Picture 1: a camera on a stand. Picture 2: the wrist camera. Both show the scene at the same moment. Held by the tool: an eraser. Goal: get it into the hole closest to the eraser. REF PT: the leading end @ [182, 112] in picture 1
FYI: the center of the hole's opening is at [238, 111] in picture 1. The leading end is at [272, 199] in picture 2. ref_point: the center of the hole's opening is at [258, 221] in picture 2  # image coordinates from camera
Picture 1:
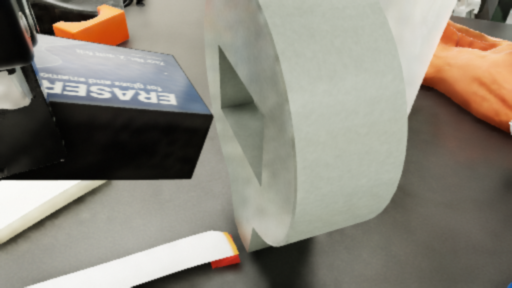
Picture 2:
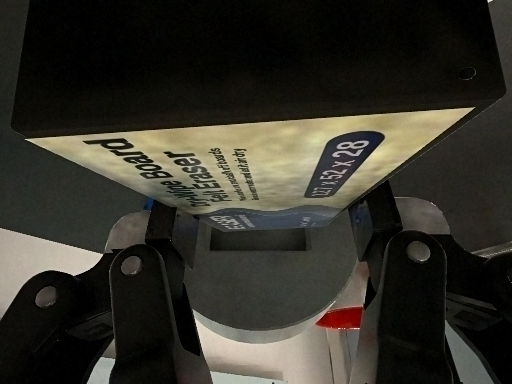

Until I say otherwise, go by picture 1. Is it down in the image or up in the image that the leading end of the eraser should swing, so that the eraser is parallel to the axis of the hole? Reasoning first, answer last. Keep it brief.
Leading end at [182, 112]
30 mm back along its center line: [107, 106]
If it were straight, that would be at [107, 126]
The difference has a component of 19.5 px up in the image
At about 2.6 px/mm, that's 19.5 / 2.6 = 7.5 mm
Its rear end leans asin(7.5 / 30) = 14° that way, so its leading end points down in the image
So: Up
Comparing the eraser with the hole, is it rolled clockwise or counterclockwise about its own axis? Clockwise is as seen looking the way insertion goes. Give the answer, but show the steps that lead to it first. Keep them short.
Across its leading end, its midline runs from [173, 142] to [191, 81]
Matched to the hole, that would run from [172, 141] to [192, 81]
So it's rolled about 2° counterclockwise
So: Counterclockwise
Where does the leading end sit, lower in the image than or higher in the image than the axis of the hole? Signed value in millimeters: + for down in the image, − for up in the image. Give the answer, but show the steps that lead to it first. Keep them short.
Leading end at [182, 112], hole at [238, 111]
Gap along the axis ≈ 22.6 mm
Pushed straight in, it lands at [233, 103]
Its miss has a component of 9.3 px up in the image
Scale that way ≈ 2.35 px/mm
Offset = 9.3 / 2.35 = 4.0 mm
So: -4.0
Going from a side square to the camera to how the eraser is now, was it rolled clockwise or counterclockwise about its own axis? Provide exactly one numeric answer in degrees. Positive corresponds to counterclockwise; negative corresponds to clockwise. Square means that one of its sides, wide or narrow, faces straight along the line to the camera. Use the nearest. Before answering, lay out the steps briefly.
Across its leading end, its midline runs from [173, 142] to [191, 81]
Square to the camera, that would run from [179, 148] to [184, 77]
So it's rolled about 30° clockwise
So: -30
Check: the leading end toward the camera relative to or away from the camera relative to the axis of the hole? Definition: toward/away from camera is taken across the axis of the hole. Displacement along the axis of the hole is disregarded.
Away
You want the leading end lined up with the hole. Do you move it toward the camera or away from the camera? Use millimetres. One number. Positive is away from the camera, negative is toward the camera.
-5.5
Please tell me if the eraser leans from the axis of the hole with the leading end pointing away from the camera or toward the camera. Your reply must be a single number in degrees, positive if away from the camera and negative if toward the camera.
17
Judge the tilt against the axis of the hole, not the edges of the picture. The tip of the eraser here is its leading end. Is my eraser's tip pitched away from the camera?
Yes.
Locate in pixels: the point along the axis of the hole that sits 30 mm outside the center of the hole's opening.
[167, 125]
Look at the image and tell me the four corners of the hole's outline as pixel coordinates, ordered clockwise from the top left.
[217, 42], [264, 116], [261, 188], [221, 108]
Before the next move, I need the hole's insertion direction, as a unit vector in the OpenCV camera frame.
[0.94, -0.21, 0.27]
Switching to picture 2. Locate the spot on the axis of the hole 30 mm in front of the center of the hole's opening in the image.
[259, 191]
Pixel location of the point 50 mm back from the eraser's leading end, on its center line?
[269, 173]
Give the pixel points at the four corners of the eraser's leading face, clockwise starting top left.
[221, 174], [322, 168], [327, 227], [222, 232]
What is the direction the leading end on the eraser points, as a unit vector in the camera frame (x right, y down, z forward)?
[0.08, 0.21, 0.97]
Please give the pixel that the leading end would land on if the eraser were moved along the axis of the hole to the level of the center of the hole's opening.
[270, 221]
